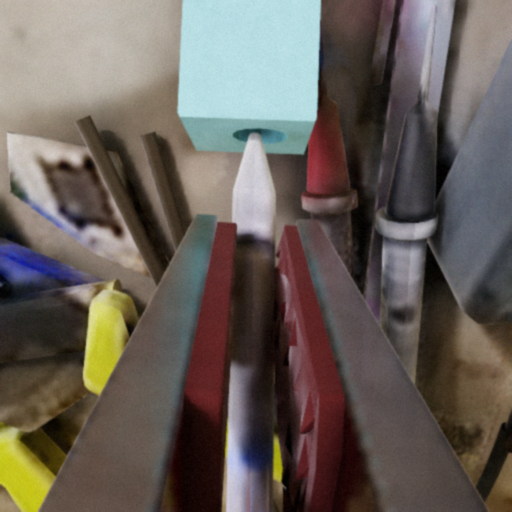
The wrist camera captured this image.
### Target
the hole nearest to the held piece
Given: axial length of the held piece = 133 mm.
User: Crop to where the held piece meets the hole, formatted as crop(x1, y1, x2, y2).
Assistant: crop(140, 50, 360, 270)
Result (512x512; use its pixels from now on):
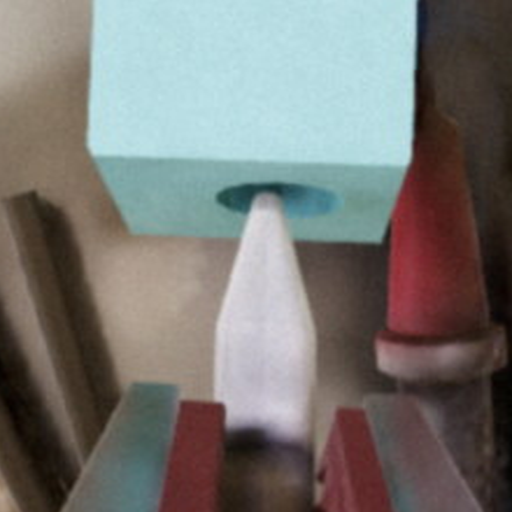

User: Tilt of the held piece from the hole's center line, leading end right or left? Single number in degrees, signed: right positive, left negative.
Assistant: -1

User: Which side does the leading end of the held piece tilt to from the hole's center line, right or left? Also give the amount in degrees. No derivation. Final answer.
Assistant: 1° left

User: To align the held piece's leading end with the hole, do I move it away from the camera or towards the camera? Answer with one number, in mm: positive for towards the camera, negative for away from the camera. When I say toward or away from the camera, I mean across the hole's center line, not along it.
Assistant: -3.0

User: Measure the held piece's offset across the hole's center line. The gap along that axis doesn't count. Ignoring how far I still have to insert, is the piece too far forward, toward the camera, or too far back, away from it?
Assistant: It's too far forward.

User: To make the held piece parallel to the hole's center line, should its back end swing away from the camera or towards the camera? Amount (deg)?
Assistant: 5° away

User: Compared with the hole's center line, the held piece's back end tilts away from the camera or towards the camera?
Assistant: Towards
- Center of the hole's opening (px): (279,201)
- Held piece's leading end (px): (268,194)
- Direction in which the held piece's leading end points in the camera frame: [0.02, -0.99, 0.13]
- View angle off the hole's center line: 74°
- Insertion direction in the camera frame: [0.04, -1.00, 0.04]

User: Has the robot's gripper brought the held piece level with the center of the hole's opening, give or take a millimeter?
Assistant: Yes
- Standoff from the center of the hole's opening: 0.4 mm
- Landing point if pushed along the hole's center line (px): (268,189)
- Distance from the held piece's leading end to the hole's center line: 3.1 mm
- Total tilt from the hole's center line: 5°
